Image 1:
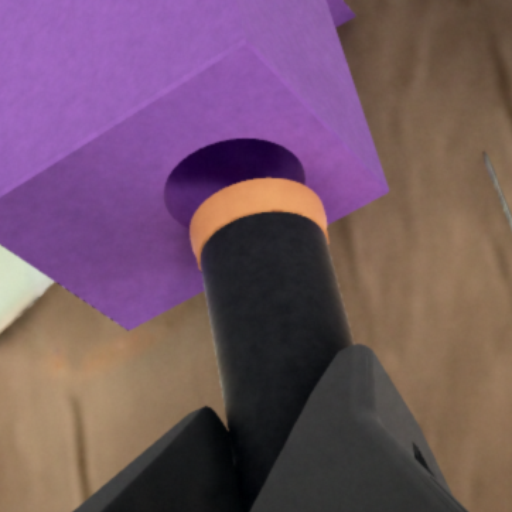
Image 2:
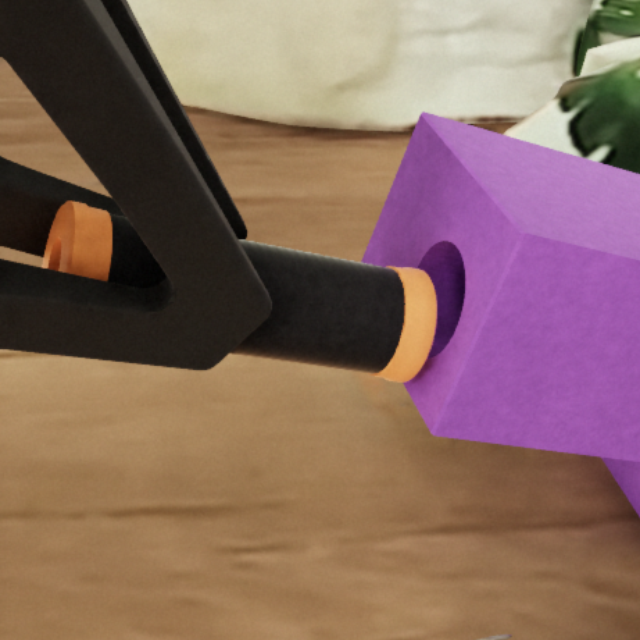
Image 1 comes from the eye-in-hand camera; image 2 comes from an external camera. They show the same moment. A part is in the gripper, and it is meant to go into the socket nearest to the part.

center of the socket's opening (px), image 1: (234, 189)
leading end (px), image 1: (256, 221)
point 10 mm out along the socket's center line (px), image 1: (245, 245)
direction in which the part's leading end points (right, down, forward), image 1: [-0.12, -0.73, 0.67]
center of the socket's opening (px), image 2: (434, 299)
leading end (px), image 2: (411, 326)
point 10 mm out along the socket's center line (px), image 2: (380, 288)
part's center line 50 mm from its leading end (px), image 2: (104, 274)
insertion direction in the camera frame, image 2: [0.83, 0.16, 0.53]
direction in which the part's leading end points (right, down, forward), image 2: [0.84, 0.15, 0.53]
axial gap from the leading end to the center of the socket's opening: 2 mm
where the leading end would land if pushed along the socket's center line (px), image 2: (420, 327)
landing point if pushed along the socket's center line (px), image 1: (254, 211)
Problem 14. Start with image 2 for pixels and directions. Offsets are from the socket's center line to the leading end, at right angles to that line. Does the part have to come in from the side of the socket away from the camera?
Yes
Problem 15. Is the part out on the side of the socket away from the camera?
Yes
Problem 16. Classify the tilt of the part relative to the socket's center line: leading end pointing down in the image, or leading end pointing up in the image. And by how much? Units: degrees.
up, 1°
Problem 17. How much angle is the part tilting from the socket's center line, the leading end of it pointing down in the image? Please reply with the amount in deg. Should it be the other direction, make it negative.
-1
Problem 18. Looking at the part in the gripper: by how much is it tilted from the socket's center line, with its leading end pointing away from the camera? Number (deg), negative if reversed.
-1
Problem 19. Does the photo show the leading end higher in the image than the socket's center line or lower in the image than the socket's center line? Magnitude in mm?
lower, 5 mm
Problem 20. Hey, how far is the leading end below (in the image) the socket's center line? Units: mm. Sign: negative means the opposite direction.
5
